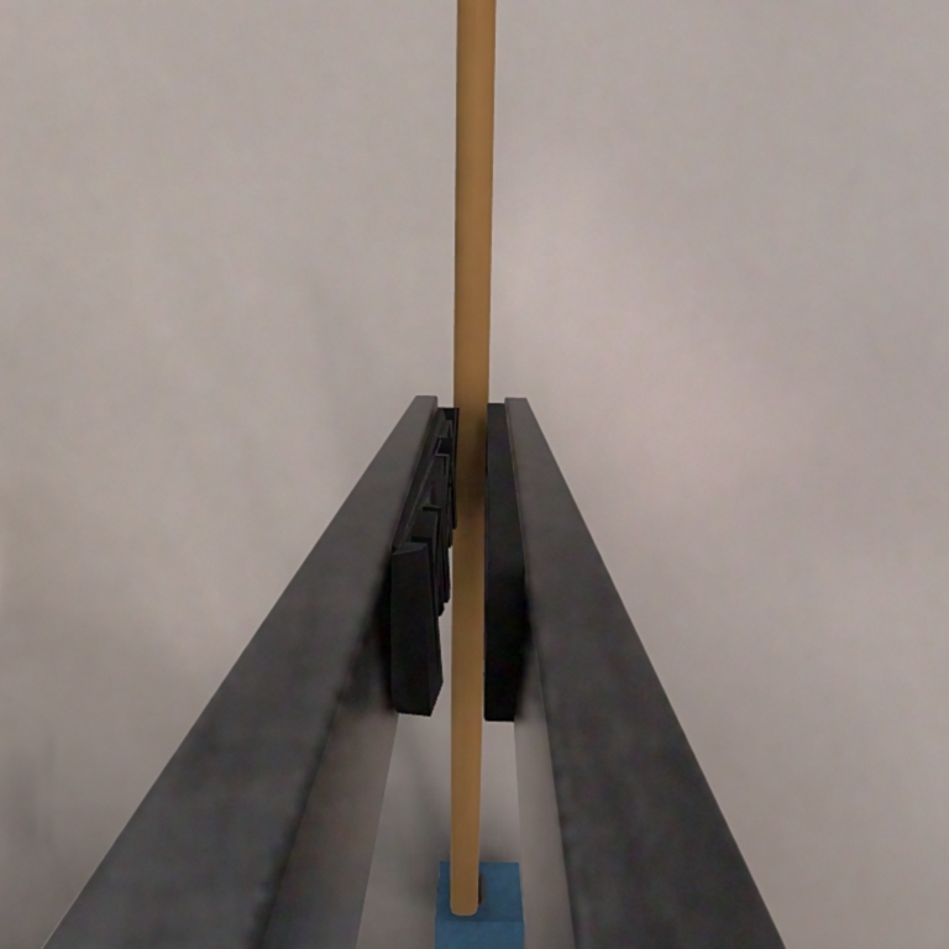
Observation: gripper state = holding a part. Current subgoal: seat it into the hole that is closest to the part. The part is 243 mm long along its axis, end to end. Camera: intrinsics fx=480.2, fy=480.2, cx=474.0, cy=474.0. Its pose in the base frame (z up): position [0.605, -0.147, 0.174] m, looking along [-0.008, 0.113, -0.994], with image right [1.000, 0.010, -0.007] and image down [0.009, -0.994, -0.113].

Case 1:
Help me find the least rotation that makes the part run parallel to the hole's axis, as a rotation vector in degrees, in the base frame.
[-9, 0, 1]

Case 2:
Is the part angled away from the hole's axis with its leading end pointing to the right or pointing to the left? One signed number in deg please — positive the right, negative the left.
0

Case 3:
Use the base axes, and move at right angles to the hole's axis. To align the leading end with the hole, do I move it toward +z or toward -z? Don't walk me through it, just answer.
-z

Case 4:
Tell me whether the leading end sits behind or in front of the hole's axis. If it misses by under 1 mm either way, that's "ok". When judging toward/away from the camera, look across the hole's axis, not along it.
in front

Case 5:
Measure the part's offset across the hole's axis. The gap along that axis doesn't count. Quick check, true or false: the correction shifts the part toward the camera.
False

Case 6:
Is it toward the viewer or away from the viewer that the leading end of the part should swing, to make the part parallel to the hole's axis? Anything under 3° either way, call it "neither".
toward

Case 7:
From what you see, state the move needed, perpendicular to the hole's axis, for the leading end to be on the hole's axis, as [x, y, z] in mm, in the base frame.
[0.8, 2.5, -9.8]

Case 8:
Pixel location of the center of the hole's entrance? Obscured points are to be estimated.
(467, 888)

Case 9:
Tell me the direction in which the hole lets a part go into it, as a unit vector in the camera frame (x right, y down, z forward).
[-0.01, 0.99, 0.14]

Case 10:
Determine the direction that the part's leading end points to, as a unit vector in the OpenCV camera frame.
[-0.02, 0.96, 0.29]

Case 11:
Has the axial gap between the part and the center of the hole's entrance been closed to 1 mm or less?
no

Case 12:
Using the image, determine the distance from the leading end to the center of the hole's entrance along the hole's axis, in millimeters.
7.5

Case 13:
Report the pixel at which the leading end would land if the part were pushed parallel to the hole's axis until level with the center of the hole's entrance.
(464, 927)

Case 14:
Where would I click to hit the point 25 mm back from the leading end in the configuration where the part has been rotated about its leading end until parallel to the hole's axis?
(464, 815)
